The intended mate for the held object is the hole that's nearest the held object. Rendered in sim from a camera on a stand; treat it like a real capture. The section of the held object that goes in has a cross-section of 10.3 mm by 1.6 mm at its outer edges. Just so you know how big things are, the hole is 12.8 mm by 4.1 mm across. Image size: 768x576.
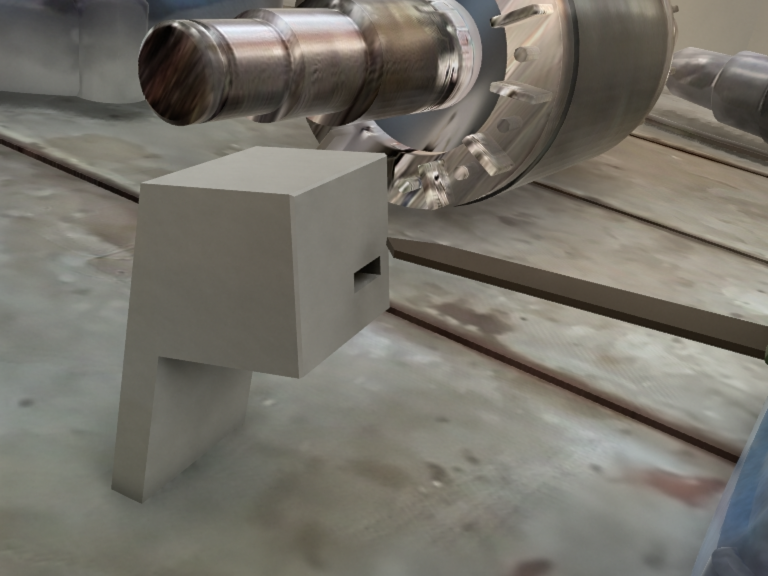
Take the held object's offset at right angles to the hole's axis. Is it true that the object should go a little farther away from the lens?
Yes
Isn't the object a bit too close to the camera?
Yes
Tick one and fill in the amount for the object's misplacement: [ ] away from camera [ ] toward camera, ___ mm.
Toward camera, 3.0 mm
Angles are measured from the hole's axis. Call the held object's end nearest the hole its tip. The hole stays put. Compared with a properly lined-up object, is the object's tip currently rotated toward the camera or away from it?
The tip is rotated 4° toward the camera.
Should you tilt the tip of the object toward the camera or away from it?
away
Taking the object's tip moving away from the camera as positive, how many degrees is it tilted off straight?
-4°
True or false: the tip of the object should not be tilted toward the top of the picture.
True
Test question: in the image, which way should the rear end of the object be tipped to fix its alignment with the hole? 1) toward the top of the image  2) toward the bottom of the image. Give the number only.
1
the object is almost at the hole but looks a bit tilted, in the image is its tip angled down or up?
its tip is angled up.
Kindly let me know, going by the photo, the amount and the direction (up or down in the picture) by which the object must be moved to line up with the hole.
Down, 6.6 mm
